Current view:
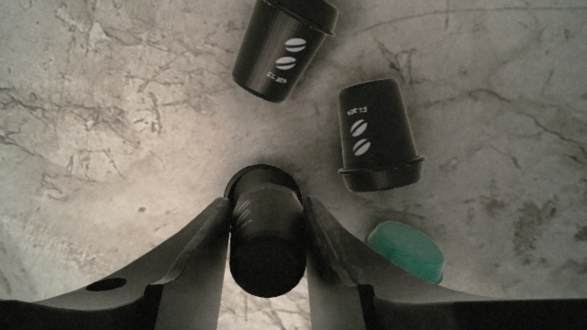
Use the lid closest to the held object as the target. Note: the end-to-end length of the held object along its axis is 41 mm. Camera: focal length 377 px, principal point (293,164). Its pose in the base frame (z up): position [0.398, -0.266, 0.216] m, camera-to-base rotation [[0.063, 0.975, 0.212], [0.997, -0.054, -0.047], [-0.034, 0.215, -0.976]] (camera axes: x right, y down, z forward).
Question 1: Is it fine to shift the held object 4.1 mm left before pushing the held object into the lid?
Not yet. Tilt the held object's tail end 6 degrees left and 3 degrees towards the camera, pivoting on its leading end. Then make that move, and guide it straight in.

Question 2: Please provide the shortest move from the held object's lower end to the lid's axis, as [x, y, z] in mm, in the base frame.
[-2.0, -3.7, 0.0]

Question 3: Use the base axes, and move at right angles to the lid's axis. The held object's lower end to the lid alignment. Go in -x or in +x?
-x

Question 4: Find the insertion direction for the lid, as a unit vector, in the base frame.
[0.00, 0.00, -1.00]

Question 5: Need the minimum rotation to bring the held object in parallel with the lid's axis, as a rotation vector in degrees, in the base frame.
[5, -5, 0]

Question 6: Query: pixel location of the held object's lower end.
(268,215)

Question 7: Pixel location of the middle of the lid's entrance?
(262,203)

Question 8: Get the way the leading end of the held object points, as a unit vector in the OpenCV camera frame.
[-0.05, -0.30, 0.95]

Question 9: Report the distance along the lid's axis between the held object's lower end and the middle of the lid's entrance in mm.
10.3 mm

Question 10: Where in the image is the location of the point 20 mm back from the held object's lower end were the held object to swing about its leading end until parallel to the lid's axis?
(263,233)

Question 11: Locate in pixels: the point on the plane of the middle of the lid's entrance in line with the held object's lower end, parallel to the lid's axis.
(271,207)
